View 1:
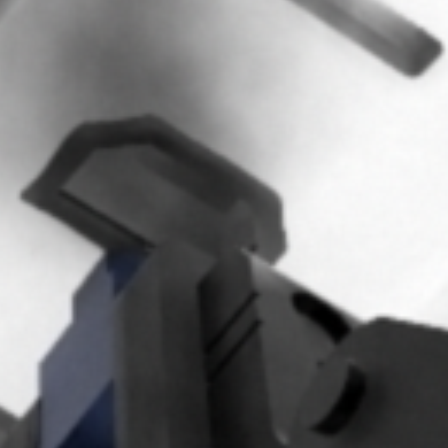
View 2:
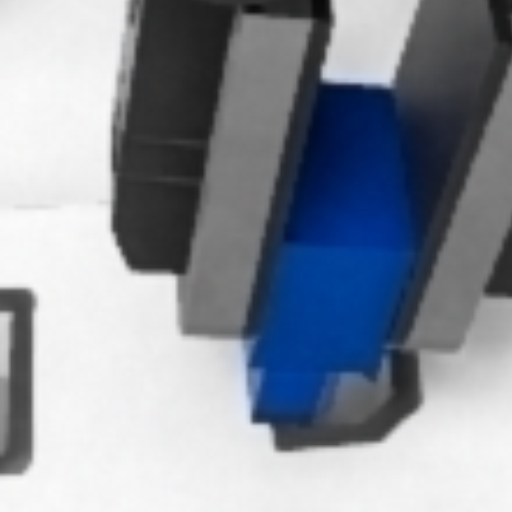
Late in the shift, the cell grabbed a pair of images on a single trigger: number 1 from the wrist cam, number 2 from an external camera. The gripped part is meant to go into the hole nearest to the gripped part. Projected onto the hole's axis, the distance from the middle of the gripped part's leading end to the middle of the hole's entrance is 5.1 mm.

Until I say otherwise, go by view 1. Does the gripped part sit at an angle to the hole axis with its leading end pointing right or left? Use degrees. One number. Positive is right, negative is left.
-6
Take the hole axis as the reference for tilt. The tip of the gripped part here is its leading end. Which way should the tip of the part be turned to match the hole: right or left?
Right
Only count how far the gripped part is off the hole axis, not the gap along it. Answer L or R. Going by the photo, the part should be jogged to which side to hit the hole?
L
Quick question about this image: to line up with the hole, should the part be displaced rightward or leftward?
It should be displaced leftward.
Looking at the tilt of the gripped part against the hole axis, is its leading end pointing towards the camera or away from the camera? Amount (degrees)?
away, 7 degrees
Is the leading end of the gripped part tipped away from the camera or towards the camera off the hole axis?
away
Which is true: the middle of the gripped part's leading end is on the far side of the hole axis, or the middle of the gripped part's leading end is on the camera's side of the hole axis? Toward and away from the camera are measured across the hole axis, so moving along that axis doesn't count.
far side
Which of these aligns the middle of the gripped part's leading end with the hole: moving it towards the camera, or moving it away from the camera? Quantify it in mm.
towards, 7.3 mm
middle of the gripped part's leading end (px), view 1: (168, 305)
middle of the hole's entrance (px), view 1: (170, 209)
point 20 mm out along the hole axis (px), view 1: (154, 350)
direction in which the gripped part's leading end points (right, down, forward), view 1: [-0.07, -0.54, 0.84]
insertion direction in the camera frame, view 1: [0.04, -0.63, 0.78]
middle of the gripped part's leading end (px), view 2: (284, 357)
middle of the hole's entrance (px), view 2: (339, 355)
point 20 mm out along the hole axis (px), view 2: (347, 212)
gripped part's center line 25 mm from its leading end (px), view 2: (335, 170)
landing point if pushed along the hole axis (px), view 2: (284, 391)
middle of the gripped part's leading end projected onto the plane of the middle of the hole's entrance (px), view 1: (172, 271)
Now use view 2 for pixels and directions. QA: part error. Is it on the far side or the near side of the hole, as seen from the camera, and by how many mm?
Near side, 5.0 mm
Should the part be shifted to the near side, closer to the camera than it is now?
No
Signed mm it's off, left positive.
5.4 mm
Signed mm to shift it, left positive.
-5.4 mm
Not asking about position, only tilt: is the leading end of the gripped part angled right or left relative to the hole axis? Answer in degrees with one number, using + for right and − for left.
-9
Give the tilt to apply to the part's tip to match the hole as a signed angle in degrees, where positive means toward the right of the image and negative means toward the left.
+9°
